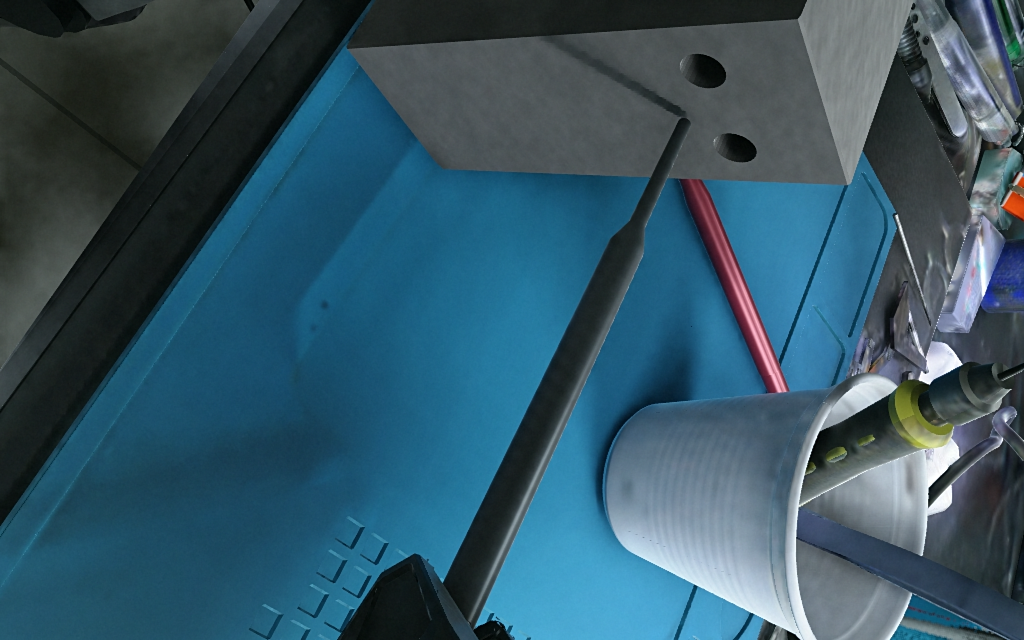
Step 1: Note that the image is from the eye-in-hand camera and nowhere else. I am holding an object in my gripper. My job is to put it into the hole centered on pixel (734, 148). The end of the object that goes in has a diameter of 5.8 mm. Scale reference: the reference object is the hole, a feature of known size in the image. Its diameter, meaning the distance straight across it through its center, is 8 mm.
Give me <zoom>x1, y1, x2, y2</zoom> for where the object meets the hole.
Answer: <zoom>500, 60, 770, 330</zoom>
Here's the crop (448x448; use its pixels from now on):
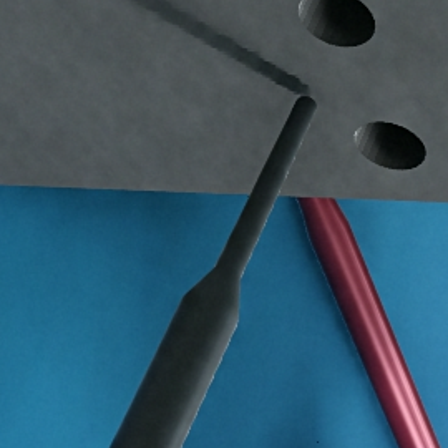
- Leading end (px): [306, 105]
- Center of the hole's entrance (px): [389, 146]
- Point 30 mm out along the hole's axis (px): [297, 372]
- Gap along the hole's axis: 2 mm
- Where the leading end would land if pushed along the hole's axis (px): [311, 93]
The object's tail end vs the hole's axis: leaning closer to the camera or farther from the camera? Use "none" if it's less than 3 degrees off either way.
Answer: Closer
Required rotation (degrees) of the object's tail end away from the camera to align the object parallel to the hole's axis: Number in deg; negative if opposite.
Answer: 14
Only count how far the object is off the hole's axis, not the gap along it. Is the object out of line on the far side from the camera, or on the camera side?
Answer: On the camera side, 4 mm.
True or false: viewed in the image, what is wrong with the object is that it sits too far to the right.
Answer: False
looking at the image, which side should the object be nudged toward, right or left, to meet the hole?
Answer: right
